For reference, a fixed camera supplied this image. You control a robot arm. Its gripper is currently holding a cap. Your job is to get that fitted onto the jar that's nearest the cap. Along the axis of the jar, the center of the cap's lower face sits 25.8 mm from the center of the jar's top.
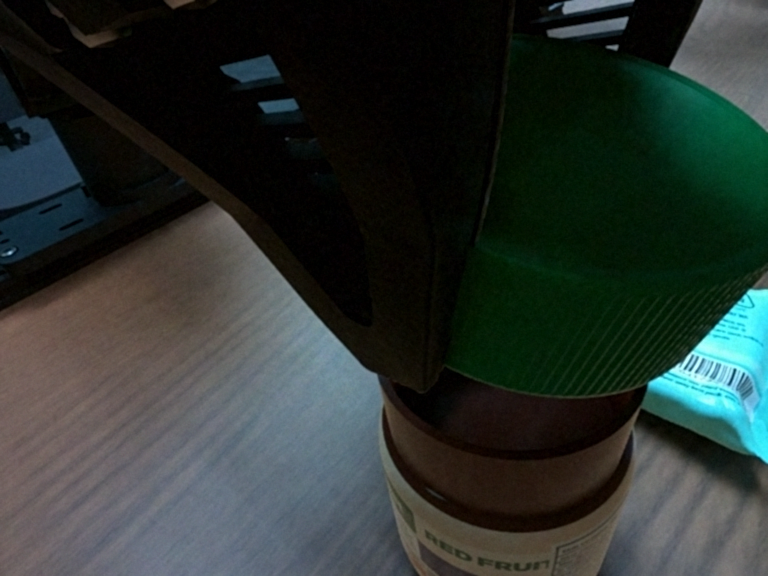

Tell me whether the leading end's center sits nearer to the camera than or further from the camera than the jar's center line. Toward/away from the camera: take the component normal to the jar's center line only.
further

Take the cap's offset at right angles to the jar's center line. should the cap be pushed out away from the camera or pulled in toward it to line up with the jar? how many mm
pulled in toward the camera, 2.5 mm

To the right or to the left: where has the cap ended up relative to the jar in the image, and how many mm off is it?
To the right, 2.5 mm

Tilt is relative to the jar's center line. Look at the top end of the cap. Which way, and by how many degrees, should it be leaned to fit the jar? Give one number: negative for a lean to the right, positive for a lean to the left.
+13°

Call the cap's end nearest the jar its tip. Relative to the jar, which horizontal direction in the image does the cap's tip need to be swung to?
Right

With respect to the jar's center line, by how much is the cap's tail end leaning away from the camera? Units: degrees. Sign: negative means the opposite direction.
-8
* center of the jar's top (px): [503, 340]
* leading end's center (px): [520, 238]
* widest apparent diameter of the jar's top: 274 px
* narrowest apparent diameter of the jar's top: 194 px
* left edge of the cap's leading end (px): [350, 206]
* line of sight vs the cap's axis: 50 degrees
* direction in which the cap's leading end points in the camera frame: [-0.06, 0.65, 0.76]
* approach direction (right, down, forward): [0.13, 0.77, 0.62]
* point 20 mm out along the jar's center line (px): [506, 269]
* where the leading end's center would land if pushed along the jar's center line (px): [514, 333]
